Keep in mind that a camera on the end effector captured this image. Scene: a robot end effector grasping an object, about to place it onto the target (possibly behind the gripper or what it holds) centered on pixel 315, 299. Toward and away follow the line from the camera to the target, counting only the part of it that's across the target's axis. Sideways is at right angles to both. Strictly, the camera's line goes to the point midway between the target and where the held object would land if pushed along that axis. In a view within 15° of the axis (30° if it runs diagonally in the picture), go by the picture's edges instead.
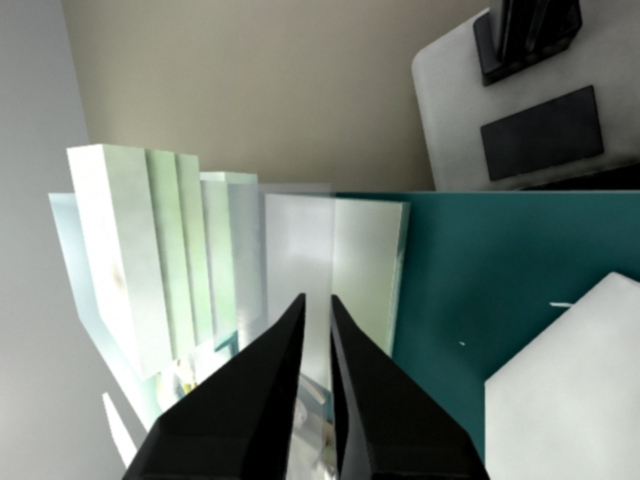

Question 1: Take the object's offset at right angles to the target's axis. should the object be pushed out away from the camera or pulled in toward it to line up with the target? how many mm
pushed out away from the camera, 15 mm
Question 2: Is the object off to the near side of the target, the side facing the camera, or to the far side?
near
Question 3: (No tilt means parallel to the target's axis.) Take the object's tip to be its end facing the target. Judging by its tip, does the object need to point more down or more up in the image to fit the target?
up
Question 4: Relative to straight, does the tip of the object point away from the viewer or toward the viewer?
toward
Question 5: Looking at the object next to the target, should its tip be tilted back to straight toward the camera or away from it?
Its tip should be tilted back away from the camera.
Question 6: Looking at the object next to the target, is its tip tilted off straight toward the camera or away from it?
Its tip is tilted off toward the camera.
